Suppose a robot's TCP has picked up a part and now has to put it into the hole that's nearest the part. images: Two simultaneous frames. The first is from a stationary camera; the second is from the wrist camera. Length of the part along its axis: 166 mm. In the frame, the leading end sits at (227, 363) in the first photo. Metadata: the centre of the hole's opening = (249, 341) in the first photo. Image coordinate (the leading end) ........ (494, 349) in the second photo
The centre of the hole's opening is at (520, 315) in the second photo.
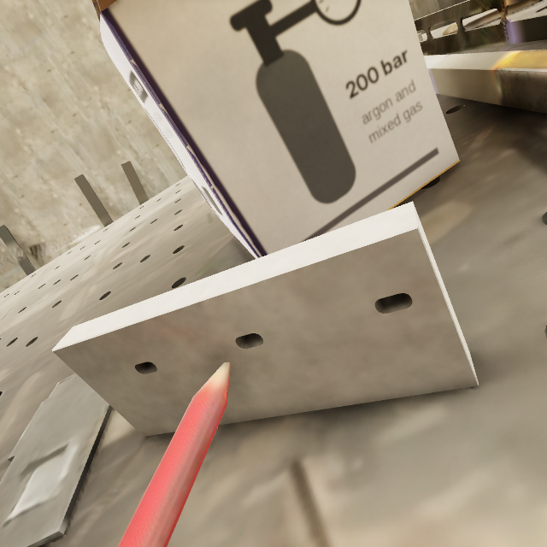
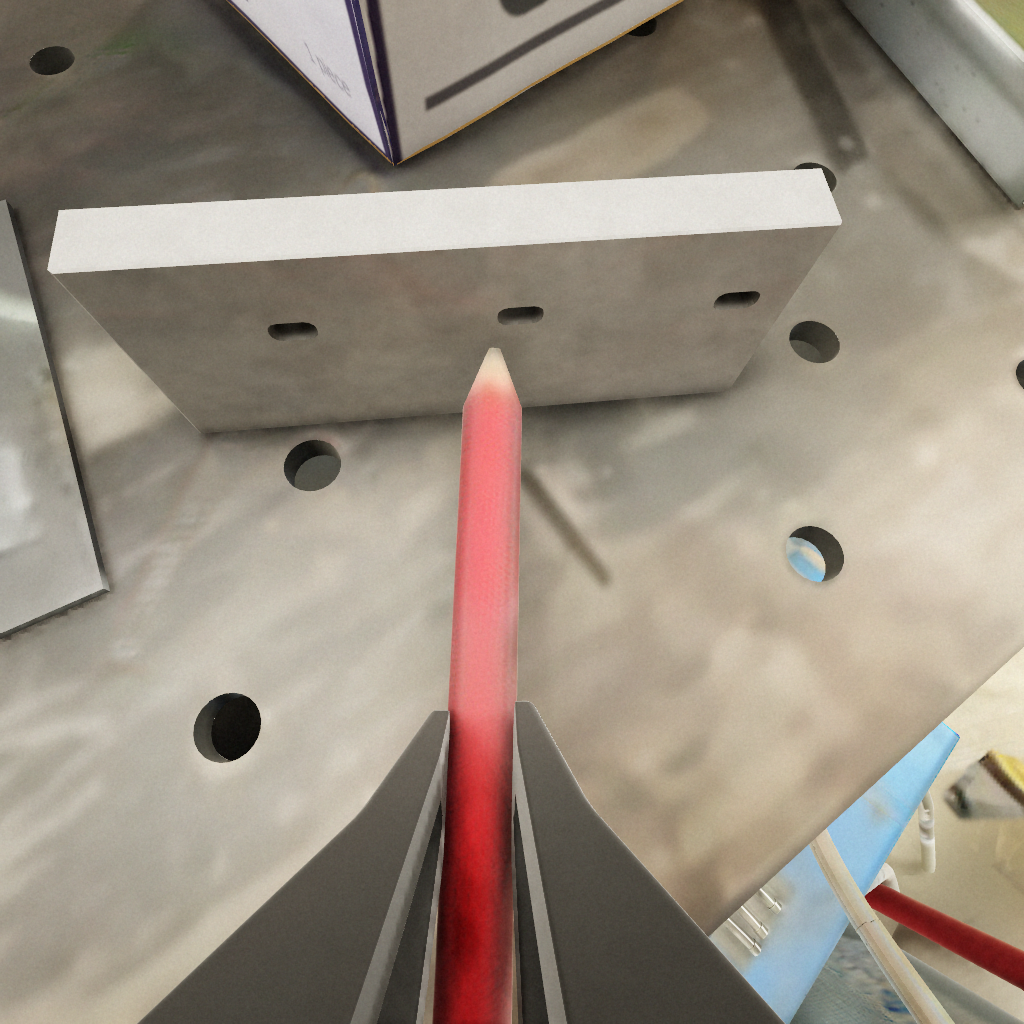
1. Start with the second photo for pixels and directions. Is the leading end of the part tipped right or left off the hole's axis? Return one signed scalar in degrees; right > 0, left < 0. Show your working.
Leading end at (494, 349)
50 mm back along its center line: (487, 566)
If it were straight, that would be at (520, 562)
The difference has a component of 33.5 px left
At about 5.03 px/mm, that's 33.5 / 5.03 = 6.7 mm
Its back end leans asin(6.7 / 50) = 8° that way, so its leading end points right
=> 8
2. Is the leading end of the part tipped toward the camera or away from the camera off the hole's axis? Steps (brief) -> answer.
If it were straight, the part would be seen about 55° from end-on
It's seen about 57° from end-on
Its back end leans 57 - 55 = 2° away from the camera, so its leading end points toward the camera
=> toward
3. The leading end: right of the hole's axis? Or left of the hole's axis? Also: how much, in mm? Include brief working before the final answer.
Leading end at (494, 349), hole at (520, 315)
Gap along the axis ≈ 8.4 mm
Pushed straight in, it lands at (490, 318)
Its miss has a component of 29.9 px left
Scale that way ≈ 4.34 px/mm
Offset = 29.9 / 4.34 = 6.9 mm
=> left, 6.9 mm
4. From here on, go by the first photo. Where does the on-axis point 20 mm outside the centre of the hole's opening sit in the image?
(233, 386)
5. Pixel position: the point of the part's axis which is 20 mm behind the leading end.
(202, 416)
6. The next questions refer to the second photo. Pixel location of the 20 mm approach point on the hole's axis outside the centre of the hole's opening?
(531, 390)
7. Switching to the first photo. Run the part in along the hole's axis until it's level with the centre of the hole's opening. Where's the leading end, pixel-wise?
(234, 345)
